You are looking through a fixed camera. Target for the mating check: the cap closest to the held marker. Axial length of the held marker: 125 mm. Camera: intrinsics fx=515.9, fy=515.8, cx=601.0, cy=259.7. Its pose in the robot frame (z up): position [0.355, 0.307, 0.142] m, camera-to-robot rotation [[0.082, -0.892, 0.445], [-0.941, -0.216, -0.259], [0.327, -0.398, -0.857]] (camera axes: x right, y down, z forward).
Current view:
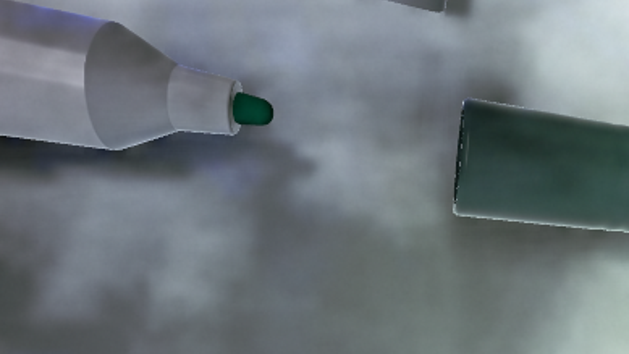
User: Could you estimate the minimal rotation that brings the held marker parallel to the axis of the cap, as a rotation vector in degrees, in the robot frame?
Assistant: [-4, -1, -1]

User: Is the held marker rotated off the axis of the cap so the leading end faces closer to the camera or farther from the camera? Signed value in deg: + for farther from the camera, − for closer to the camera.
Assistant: +4

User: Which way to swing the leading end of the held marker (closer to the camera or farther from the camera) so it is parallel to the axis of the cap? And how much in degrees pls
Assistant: Closer, 4°

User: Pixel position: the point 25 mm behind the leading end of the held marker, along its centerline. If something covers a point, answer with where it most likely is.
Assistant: (16, 70)

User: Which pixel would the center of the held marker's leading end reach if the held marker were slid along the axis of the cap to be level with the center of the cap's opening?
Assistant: (459, 141)

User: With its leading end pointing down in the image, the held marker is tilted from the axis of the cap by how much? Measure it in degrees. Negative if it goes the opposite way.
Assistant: +1

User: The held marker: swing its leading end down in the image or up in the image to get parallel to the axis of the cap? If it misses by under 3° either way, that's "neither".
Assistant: neither

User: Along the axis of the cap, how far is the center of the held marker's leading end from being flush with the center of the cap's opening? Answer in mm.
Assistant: 24 mm

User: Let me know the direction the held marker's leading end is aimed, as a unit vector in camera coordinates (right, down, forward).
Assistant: [0.92, 0.09, 0.39]

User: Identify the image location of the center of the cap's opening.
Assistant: (458, 157)

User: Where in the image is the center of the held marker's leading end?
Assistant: (273, 114)

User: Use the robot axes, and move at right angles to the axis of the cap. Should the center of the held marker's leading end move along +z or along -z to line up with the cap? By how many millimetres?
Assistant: -z, 1 mm

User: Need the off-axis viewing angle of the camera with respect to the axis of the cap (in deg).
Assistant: 88°

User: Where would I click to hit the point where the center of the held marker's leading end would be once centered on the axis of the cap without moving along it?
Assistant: (270, 131)

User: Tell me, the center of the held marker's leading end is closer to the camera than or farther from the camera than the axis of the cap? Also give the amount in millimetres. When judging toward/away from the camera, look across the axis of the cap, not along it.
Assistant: Unclear from this view: probably between 4 mm closer and 20 mm farther. I'd look again from closer, or from another side.
